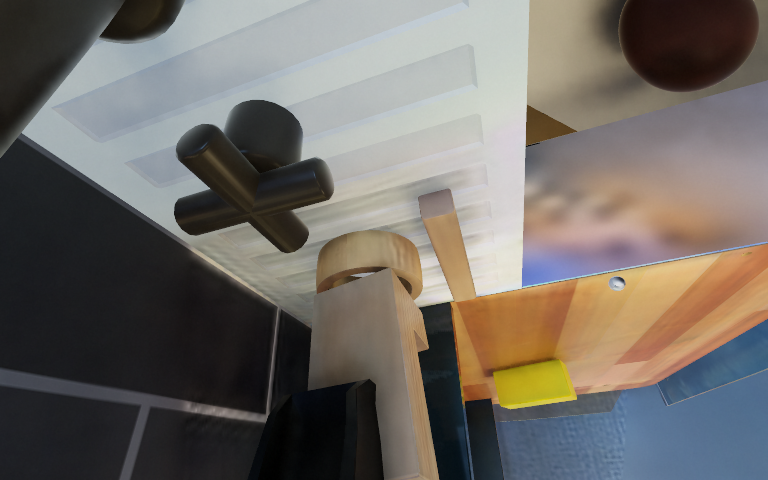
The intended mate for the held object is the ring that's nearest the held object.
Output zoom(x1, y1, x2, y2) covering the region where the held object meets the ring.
zoom(240, 150, 570, 480)
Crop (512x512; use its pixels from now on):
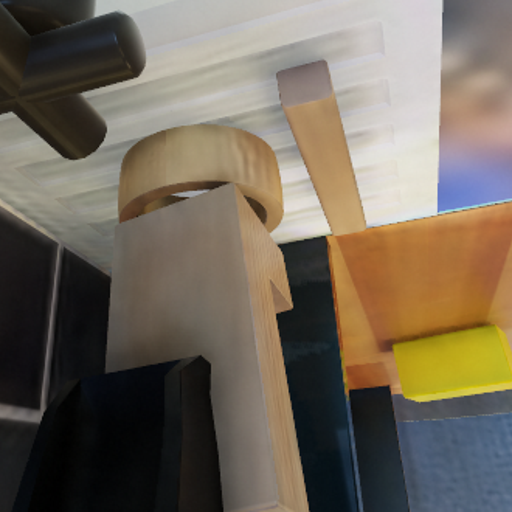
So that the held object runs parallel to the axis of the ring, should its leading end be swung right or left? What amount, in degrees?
right, 1°
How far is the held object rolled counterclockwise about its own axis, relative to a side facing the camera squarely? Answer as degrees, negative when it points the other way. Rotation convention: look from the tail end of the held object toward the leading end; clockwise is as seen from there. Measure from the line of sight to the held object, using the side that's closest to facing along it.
23
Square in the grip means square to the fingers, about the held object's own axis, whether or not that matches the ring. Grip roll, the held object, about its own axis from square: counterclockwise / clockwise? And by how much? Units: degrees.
0°
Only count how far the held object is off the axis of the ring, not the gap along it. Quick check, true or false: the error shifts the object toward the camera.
True
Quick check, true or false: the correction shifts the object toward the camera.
False
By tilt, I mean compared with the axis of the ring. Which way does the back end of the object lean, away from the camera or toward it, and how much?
Toward the camera, 12 degrees.
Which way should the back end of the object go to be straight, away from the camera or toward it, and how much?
Away from the camera, 12 degrees.
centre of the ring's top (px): (202, 220)
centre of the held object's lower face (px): (202, 238)
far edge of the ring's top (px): (203, 252)
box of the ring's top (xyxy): [118, 179, 284, 252]
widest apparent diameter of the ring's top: 167 px
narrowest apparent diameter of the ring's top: 72 px
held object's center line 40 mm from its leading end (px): (217, 428)
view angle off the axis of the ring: 65°
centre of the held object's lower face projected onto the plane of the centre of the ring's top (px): (201, 210)
